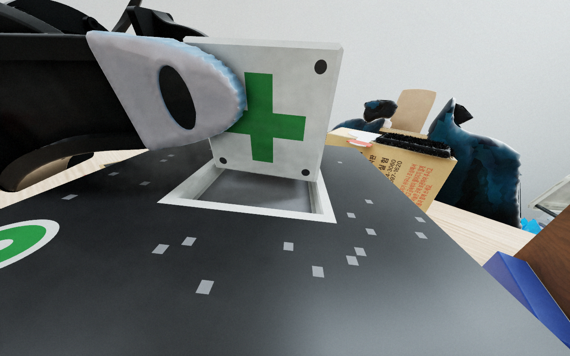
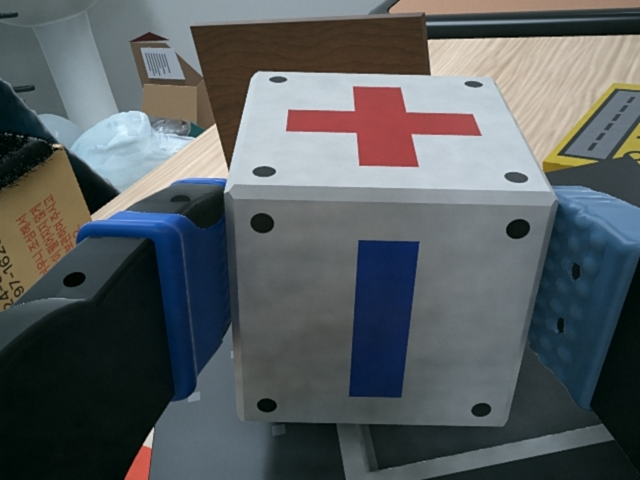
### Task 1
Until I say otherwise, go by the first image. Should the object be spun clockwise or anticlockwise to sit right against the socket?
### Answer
anticlockwise
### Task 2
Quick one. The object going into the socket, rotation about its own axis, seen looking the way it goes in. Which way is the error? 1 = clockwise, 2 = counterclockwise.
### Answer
1
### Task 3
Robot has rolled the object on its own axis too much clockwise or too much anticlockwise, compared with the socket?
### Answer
clockwise
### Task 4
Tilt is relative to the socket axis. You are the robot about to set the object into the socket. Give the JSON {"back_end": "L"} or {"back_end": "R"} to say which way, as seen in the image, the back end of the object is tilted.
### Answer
{"back_end": "L"}
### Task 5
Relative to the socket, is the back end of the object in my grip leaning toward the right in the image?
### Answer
No
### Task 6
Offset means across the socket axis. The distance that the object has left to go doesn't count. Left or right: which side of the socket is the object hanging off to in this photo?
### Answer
right
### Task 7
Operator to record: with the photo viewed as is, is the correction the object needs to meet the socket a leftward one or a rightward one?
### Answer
Leftward
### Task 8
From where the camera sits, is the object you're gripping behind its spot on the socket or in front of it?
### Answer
Behind
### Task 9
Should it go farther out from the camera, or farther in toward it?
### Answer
Farther in toward the camera, 19.3 mm.
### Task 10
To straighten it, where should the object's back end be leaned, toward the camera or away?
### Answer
It should be leaned away from the camera.
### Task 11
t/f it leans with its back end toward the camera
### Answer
true
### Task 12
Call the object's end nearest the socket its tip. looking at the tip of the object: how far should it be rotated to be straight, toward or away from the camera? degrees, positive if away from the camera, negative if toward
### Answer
-10.6°
